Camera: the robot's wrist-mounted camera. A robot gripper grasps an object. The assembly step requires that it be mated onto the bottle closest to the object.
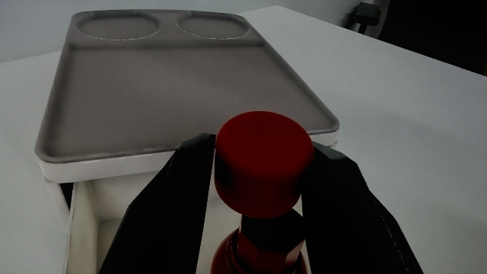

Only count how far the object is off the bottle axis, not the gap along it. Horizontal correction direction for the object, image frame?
right
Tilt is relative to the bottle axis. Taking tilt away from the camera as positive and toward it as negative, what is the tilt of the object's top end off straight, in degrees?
-6°
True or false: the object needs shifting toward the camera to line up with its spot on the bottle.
True
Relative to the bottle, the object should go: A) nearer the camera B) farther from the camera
A
